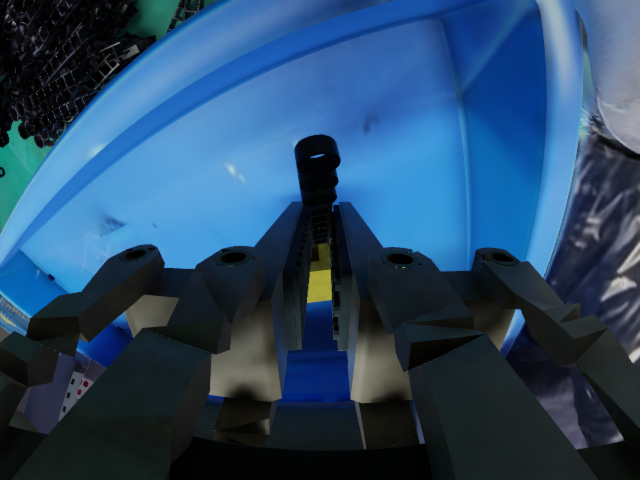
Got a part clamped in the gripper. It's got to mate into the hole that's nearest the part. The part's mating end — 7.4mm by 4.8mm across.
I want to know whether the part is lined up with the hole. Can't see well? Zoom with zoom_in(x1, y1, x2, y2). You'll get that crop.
zoom_in(270, 180, 390, 300)
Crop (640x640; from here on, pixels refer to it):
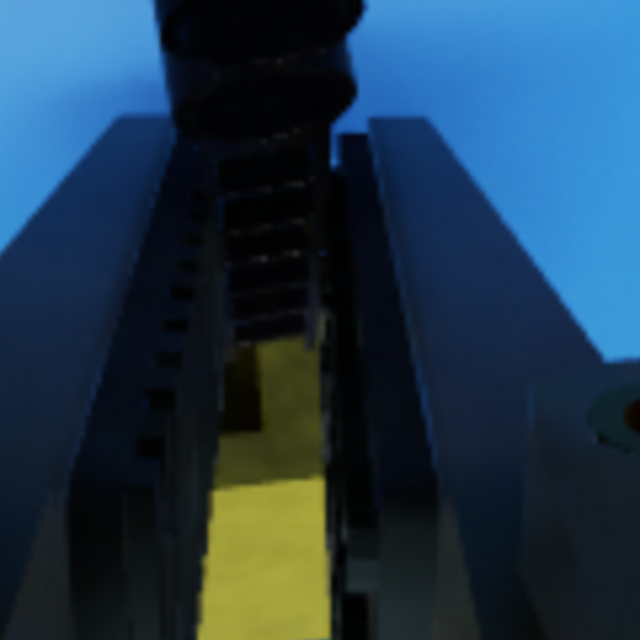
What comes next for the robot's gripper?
Swing the part's tail end 13° away from the viewer, pivoting on its leading end. Roll it 3° clockwise, as seen from its tail end. Shift the part 6.8 mm to the left and 2.7 mm away from the viewer. Then slide it straight in.
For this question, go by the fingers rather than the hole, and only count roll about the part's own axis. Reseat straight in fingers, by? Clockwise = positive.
+10°
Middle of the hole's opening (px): [191, 387]
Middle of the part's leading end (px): [266, 329]
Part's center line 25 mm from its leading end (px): [262, 214]
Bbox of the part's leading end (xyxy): [215, 293, 316, 365]
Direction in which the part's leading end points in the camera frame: [0.01, 0.30, 0.95]
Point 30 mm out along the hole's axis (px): [161, 188]
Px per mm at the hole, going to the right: 11.3
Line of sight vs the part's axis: 17°
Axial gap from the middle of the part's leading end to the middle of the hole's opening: 13.2 mm
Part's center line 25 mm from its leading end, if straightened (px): [255, 138]
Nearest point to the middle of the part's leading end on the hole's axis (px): [179, 309]
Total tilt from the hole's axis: 13°
